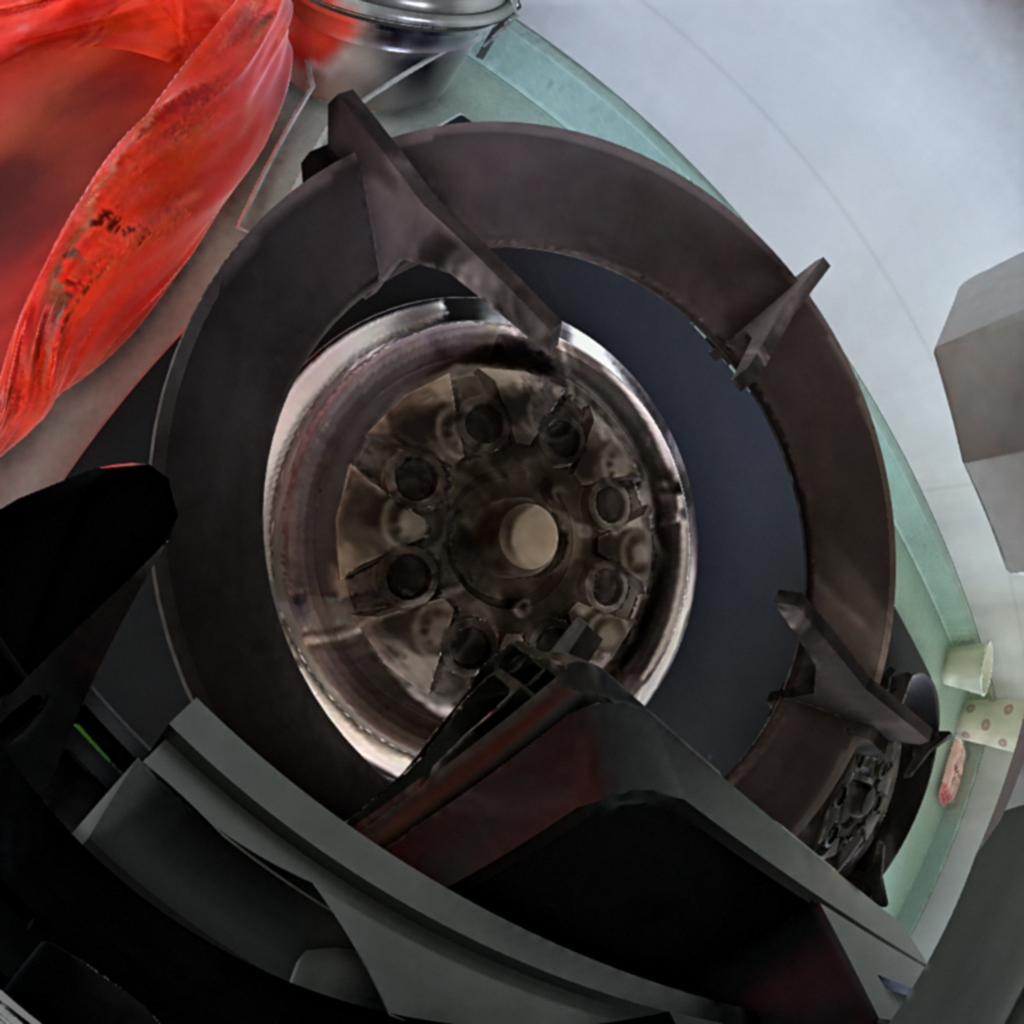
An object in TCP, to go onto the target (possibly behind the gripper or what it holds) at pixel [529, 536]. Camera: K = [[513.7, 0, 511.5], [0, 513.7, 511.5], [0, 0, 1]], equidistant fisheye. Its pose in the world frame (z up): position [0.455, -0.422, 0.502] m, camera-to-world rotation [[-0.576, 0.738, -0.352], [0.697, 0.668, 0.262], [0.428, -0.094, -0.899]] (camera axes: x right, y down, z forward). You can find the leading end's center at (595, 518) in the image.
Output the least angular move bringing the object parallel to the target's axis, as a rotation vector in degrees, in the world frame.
[-7, 5, 0]
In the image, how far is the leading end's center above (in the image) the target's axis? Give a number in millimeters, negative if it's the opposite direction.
3.2
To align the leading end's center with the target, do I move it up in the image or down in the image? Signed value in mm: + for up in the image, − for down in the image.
-3.2
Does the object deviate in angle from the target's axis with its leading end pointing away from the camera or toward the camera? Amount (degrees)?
away, 1°
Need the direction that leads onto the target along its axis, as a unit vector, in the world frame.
[0.00, 0.00, -1.00]
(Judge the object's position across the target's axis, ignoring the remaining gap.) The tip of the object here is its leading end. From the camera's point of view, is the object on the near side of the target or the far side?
The far side.
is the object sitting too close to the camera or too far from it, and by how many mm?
too far from the camera, 1.9 mm
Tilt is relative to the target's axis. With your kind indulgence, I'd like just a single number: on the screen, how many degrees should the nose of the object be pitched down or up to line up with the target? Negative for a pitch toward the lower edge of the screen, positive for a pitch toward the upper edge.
+9°
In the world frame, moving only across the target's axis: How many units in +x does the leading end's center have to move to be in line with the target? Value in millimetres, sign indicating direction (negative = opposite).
3.5
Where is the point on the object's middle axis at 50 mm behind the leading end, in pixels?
(700, 471)
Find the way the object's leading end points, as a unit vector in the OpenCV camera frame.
[-0.38, 0.24, 0.89]
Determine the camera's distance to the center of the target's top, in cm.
20.3 cm
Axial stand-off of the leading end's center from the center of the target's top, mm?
43.5 mm
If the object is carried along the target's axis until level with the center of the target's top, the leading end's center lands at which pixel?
(532, 527)
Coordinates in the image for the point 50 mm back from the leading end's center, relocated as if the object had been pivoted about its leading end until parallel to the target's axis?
(709, 501)
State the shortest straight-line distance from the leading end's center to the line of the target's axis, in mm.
3.7 mm
